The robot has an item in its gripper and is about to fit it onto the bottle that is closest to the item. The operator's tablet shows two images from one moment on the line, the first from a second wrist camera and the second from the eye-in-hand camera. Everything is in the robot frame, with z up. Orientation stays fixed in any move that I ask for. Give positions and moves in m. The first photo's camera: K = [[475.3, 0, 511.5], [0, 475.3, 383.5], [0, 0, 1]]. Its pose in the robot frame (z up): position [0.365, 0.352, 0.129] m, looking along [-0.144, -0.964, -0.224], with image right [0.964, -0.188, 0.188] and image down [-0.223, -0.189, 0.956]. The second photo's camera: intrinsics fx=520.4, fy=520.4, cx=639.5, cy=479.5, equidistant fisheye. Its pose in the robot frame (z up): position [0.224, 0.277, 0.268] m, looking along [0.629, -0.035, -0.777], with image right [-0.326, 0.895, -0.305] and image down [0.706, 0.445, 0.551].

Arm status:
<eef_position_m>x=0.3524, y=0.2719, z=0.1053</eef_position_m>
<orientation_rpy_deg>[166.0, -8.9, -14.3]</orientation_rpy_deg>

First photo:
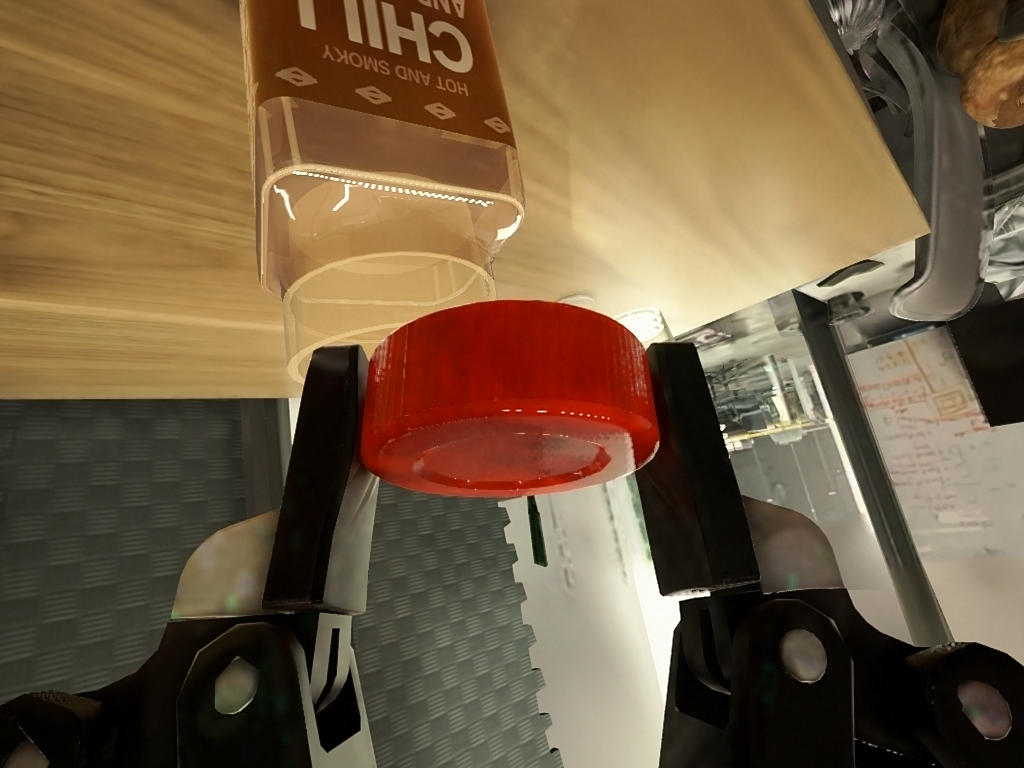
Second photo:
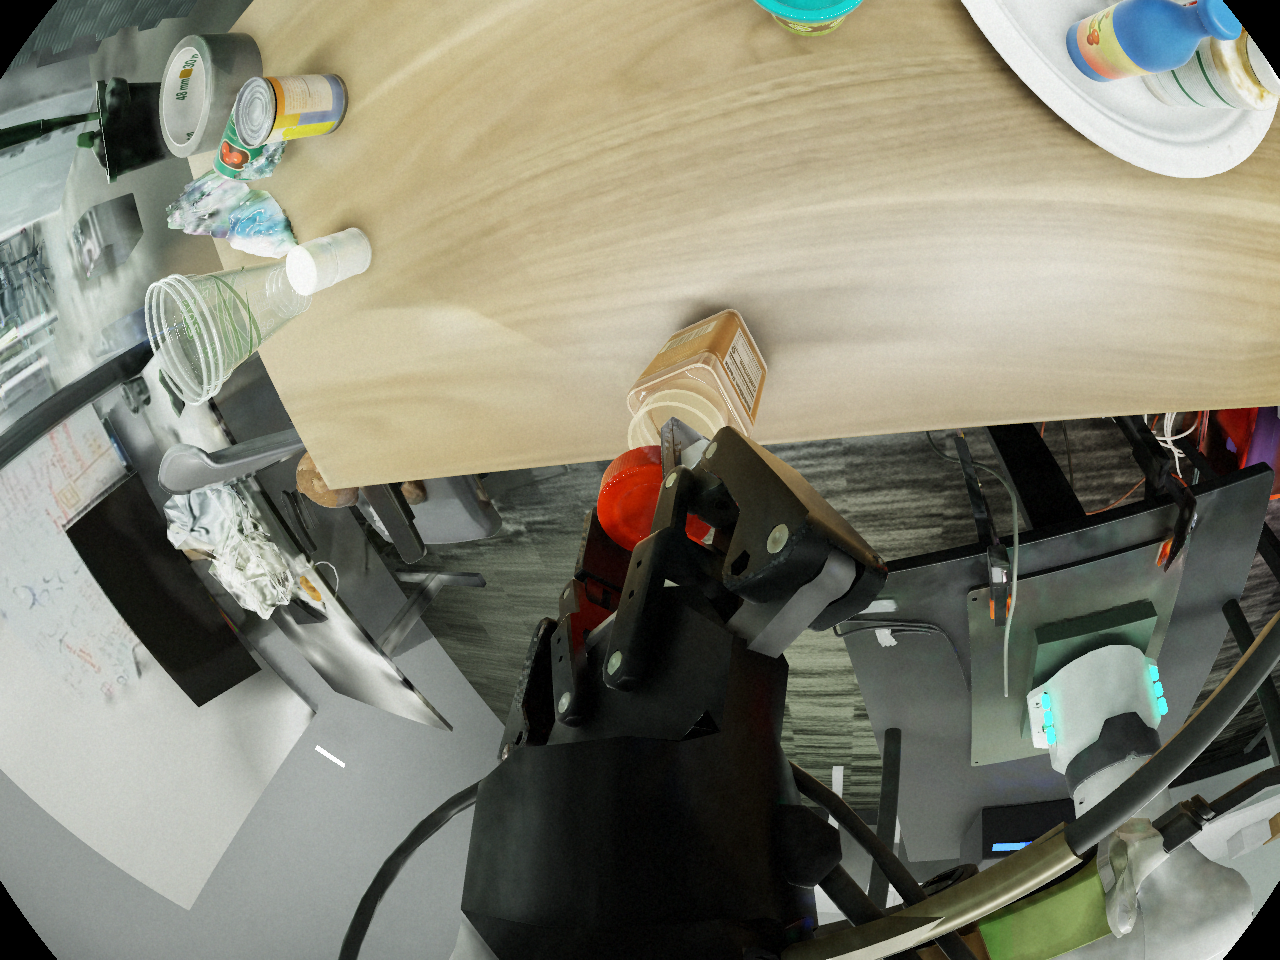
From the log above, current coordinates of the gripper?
x=0.3524, y=0.2719, z=0.1053
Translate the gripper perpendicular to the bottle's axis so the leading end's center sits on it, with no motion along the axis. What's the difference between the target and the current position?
x=-0.0180, y=-0.0023, z=0.0000
